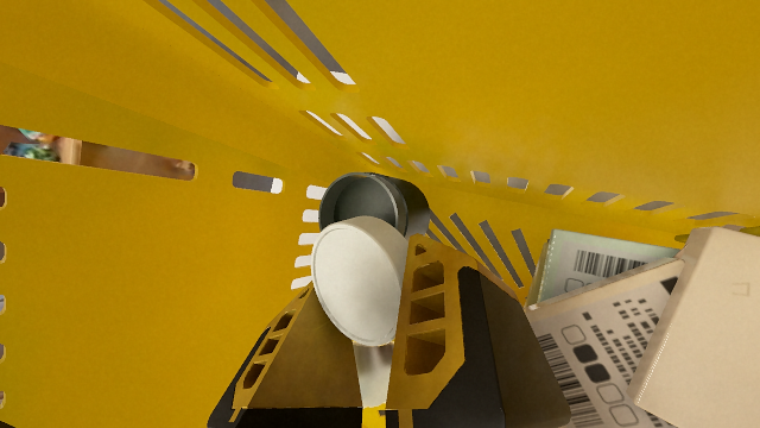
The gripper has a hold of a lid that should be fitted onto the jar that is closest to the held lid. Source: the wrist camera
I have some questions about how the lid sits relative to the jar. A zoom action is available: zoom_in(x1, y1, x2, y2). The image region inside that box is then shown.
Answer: zoom_in(210, 38, 600, 428)
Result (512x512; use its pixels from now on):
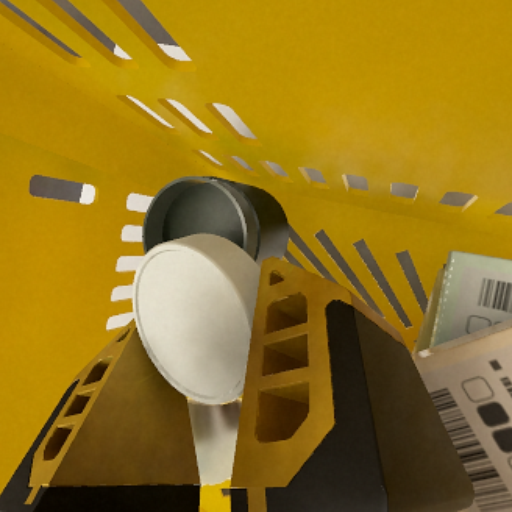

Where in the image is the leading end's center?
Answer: (213, 308)

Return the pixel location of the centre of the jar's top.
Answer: (190, 237)

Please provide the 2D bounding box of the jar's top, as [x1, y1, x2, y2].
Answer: [142, 176, 247, 297]

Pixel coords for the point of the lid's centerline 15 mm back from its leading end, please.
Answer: (183, 324)

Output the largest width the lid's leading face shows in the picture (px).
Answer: 157 px

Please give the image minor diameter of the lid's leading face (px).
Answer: 108 px

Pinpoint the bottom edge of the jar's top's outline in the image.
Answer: (206, 297)

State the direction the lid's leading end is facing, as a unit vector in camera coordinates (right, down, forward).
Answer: [0.62, -0.18, 0.77]

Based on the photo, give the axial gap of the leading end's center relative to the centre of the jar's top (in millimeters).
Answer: 9.1 mm

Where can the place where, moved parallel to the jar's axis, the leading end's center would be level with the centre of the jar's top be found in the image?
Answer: (224, 302)

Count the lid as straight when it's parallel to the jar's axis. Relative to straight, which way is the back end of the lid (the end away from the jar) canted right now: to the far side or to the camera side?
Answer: Far side

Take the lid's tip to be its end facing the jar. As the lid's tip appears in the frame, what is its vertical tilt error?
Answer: Tip tilted up

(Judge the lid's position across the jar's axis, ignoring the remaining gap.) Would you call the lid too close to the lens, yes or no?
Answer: Yes
